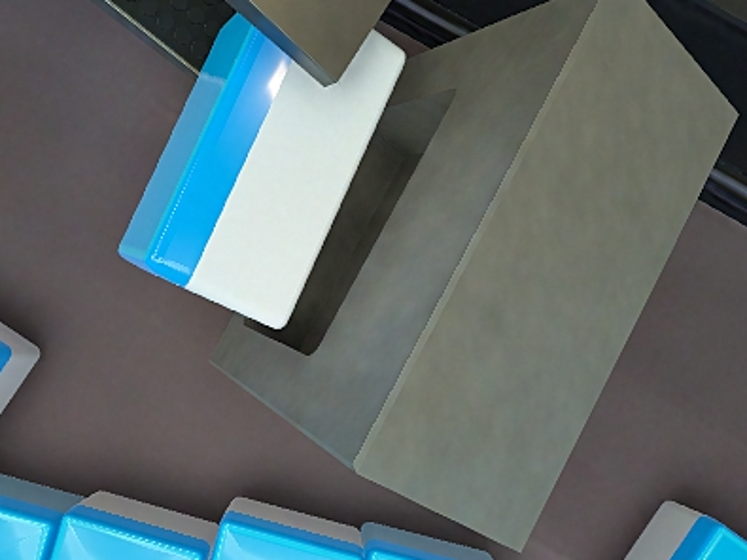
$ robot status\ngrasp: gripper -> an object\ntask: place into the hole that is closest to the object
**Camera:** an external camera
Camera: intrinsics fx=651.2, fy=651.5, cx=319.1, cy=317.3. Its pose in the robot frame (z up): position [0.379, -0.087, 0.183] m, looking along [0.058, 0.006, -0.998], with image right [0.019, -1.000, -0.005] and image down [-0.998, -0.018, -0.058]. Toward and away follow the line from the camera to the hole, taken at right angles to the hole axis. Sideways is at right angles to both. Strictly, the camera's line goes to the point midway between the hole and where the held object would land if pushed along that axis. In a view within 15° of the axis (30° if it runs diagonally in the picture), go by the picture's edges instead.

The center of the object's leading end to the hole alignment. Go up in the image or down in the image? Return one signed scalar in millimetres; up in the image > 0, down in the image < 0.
-0.4
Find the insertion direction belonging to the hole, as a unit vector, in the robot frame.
[-0.43, -0.78, -0.46]
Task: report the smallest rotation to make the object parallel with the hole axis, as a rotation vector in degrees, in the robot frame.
[2, 2, -5]
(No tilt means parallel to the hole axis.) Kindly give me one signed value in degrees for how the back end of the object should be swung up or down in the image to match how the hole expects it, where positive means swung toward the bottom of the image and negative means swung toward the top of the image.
-5°
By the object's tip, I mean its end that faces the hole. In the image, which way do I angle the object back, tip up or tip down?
Tip down
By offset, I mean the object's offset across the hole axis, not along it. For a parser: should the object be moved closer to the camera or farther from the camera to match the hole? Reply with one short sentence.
It should be moved closer to the camera.
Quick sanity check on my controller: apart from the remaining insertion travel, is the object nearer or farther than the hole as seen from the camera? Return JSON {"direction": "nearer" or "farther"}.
{"direction": "farther"}
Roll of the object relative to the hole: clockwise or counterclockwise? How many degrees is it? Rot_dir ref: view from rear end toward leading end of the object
0 degrees
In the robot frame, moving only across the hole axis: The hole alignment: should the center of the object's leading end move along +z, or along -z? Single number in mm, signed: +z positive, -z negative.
+1.4
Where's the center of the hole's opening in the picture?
(337, 218)
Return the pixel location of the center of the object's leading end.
(306, 194)
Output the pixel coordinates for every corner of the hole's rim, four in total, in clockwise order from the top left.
(356, 116), (460, 85), (312, 358), (240, 324)
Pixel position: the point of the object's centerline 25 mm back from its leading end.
(187, 127)
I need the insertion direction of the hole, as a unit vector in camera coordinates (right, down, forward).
[0.77, 0.47, 0.43]
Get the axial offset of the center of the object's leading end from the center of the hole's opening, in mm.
7.4 mm
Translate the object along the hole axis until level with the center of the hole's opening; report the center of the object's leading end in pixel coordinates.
(336, 215)
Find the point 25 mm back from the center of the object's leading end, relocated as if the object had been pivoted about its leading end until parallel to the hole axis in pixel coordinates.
(194, 115)
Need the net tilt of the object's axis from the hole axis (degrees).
5 degrees
